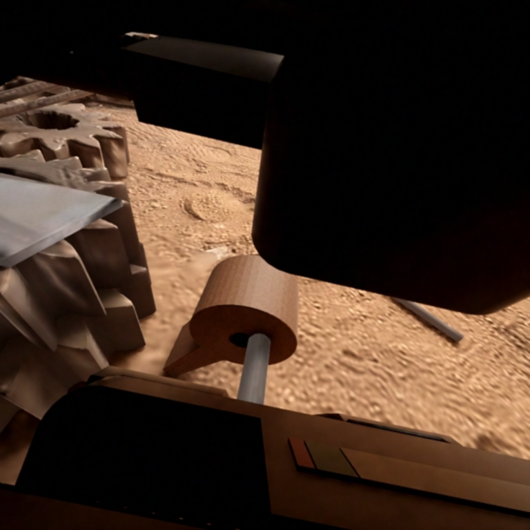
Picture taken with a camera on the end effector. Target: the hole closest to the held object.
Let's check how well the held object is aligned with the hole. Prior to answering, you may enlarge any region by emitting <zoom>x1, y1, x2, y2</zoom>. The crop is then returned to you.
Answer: <zoom>220, 320, 330, 430</zoom>
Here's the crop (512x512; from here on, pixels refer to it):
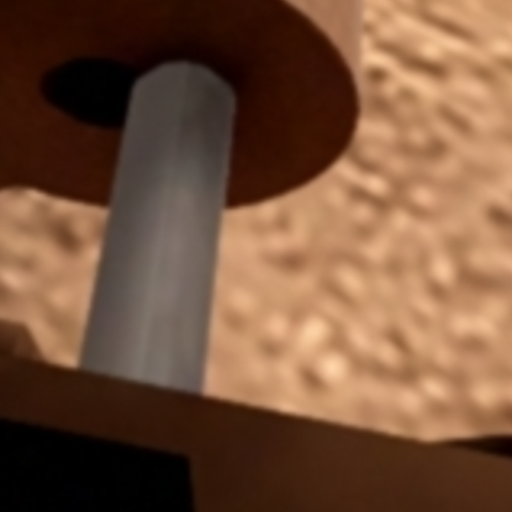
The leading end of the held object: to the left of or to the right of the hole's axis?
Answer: Right
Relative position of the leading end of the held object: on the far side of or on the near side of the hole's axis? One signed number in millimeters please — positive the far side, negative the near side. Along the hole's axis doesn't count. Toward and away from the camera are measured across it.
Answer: -4.9
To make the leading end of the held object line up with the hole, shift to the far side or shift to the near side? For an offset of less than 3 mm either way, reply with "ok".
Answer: Far side
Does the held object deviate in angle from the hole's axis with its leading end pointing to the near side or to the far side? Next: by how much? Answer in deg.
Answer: 8° to the far side
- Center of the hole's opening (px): [102, 94]
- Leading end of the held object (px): [183, 96]
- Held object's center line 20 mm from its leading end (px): [160, 250]
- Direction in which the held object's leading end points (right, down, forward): [0.11, -0.55, 0.83]
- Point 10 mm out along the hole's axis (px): [85, 169]
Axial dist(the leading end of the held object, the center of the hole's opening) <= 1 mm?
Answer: Yes
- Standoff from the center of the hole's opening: 1.0 mm
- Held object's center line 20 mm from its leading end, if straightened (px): [156, 262]
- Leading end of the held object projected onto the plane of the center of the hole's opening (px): [184, 89]
